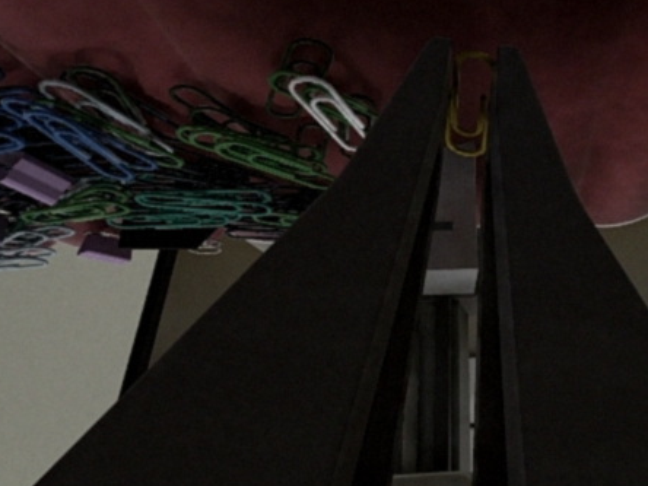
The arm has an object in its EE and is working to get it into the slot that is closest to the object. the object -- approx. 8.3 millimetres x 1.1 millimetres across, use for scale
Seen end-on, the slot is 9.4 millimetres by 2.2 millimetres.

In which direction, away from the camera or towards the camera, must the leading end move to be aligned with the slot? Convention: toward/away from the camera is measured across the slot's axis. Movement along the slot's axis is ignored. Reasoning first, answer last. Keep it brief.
Leading end at [464, 154], slot at [434, 226]
Gap along the axis ≈ 29.0 mm
Pushed straight in, it lands at [460, 209]
Its miss has a component of 15.9 px away from the camera
Scale that way ≈ 4.03 px/mm
Offset = 15.9 / 4.03 = 3.9 mm
So: Towards

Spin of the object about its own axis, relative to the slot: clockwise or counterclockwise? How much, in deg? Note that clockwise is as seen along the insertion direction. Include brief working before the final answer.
Across its leading end, its midline runs from [450, 150] to [478, 157]
Matched to the slot, that would run from [449, 154] to [479, 154]
So it's rolled about 16° clockwise
So: Clockwise, 16°

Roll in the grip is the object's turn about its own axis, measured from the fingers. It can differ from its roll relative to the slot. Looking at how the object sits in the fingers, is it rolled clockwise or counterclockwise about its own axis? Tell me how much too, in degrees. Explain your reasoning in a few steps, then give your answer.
Across its leading end, its midline runs from [450, 150] to [478, 157]
Square in the fingers, that would run from [449, 152] to [479, 155]
So it's rolled about 10° clockwise
So: Clockwise, 10°

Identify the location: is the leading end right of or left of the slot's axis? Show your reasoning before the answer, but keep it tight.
Leading end at [464, 154], slot at [434, 226]
Gap along the axis ≈ 29.0 mm
Pushed straight in, it lands at [460, 209]
Its miss has a component of 25.7 px right
Scale that way ≈ 4.27 px/mm
Offset = 25.7 / 4.27 = 6.0 mm
So: Right

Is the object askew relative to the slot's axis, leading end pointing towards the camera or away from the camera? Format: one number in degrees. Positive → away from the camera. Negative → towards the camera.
-4

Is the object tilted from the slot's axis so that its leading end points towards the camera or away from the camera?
Towards

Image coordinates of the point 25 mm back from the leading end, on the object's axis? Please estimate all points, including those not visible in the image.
[472, 70]

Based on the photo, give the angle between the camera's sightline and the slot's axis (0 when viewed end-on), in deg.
20°

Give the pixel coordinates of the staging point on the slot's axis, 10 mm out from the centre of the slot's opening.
[434, 210]

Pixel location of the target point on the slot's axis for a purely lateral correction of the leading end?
[432, 172]
